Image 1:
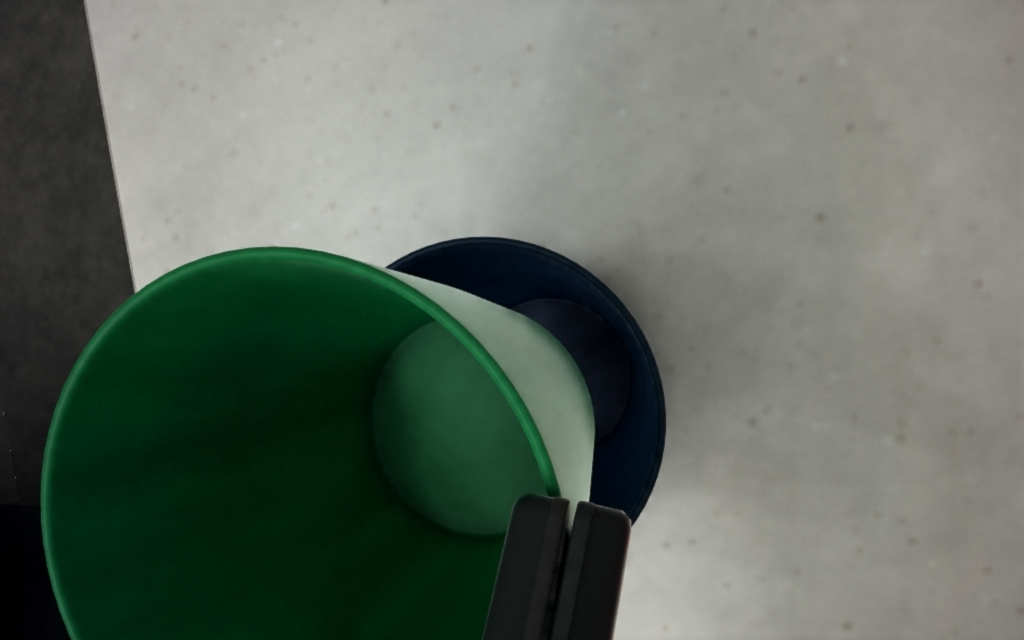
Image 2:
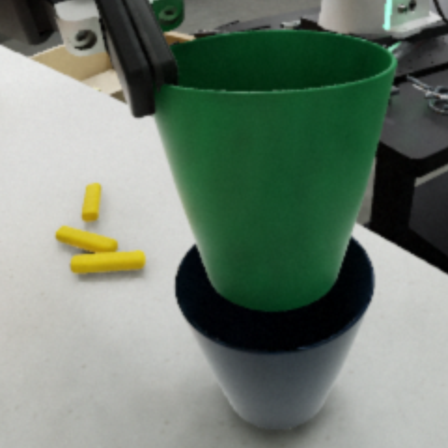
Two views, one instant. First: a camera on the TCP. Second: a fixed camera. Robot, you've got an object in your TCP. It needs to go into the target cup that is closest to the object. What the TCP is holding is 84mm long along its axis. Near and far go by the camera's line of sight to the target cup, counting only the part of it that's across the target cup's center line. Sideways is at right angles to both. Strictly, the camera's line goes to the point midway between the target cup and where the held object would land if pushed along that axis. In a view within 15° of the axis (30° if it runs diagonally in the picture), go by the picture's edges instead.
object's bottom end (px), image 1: x=478, y=422
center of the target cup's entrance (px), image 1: x=481, y=417
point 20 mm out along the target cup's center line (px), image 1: x=455, y=432
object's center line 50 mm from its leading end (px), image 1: x=383, y=484
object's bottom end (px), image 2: x=272, y=266
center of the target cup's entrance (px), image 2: x=274, y=272
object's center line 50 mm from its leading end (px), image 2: x=270, y=149
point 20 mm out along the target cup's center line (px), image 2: x=273, y=233
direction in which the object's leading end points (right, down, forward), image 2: [0.08, 0.83, 0.56]
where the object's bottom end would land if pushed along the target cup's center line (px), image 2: x=273, y=272
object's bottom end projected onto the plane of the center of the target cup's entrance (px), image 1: x=482, y=420
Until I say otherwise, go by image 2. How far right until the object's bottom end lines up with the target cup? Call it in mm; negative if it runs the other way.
0.5
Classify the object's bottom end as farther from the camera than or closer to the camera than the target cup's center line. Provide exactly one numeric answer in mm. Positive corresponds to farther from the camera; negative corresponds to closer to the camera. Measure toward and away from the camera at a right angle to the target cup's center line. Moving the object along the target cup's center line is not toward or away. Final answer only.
0.4
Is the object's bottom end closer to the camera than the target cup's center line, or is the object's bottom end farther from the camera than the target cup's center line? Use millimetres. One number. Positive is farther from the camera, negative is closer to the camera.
0.4
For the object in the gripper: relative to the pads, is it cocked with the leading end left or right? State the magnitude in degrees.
left, 7°
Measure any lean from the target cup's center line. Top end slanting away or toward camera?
away
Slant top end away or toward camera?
toward
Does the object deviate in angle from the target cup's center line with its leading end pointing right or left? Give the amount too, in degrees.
left, 1°
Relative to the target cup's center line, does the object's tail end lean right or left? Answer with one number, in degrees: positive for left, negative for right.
-1
